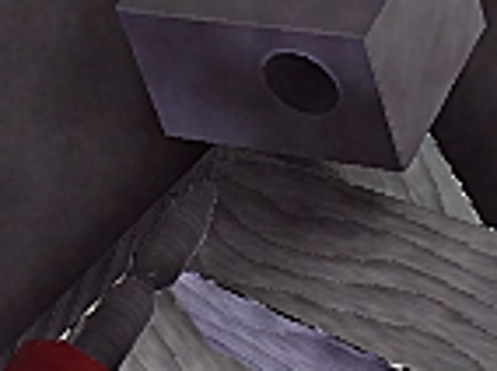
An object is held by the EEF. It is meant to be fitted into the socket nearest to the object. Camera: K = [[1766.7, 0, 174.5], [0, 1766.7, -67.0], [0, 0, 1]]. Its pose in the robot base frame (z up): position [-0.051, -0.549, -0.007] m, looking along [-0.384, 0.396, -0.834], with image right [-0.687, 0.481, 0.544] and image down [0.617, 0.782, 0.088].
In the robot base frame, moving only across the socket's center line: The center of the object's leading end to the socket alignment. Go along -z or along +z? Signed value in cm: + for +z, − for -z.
0.73
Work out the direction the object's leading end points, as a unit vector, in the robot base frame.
[-0.94, 0.04, -0.35]
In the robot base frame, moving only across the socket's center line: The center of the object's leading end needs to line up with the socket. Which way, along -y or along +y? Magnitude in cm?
0.27 cm -y
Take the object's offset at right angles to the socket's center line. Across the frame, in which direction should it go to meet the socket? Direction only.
right
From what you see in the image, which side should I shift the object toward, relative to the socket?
The right
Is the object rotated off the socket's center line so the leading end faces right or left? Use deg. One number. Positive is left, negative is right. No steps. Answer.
-1
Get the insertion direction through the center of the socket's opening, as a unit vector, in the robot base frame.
[-0.94, 0.00, -0.34]
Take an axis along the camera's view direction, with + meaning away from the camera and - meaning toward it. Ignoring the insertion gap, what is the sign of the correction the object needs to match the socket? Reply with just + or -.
-
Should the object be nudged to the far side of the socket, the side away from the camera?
No
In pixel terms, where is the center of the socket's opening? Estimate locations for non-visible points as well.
(300, 83)
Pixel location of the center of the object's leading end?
(209, 186)
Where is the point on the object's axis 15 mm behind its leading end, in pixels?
(150, 273)
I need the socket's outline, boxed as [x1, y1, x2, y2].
[263, 52, 338, 114]
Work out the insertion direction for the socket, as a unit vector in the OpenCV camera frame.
[0.46, -0.61, 0.64]
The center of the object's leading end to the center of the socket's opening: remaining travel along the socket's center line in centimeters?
1.50 cm
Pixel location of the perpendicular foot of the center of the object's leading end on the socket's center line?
(248, 167)
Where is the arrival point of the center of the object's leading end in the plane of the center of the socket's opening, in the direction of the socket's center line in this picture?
(261, 104)
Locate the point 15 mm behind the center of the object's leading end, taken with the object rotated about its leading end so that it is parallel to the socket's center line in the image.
(151, 276)
